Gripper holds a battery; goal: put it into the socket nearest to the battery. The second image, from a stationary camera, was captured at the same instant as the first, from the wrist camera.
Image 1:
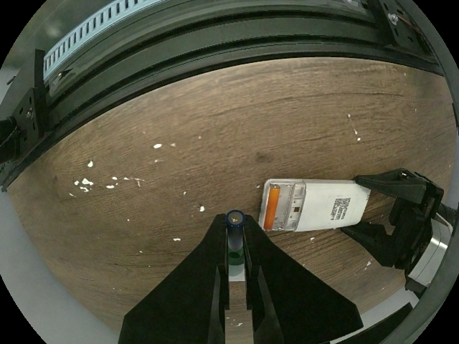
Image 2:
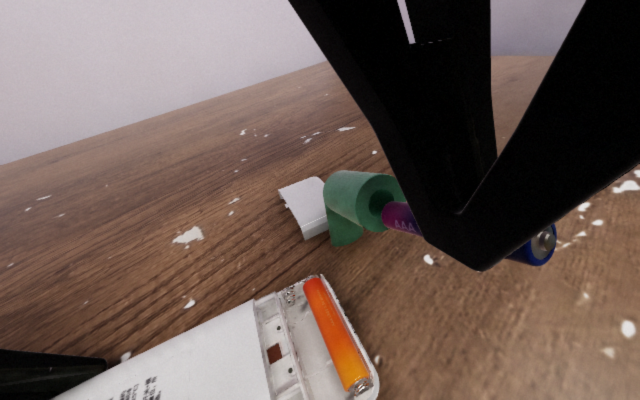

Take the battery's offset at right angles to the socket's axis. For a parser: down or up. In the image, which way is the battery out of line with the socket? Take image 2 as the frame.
down

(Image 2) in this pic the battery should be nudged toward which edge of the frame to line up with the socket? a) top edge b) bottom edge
a

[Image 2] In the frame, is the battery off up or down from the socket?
down

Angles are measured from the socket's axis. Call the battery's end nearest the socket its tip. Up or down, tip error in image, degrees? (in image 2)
Down 7°

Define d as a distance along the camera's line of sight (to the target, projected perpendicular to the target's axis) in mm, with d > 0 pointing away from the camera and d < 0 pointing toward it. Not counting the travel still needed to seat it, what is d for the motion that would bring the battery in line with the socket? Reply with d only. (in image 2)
-1.9
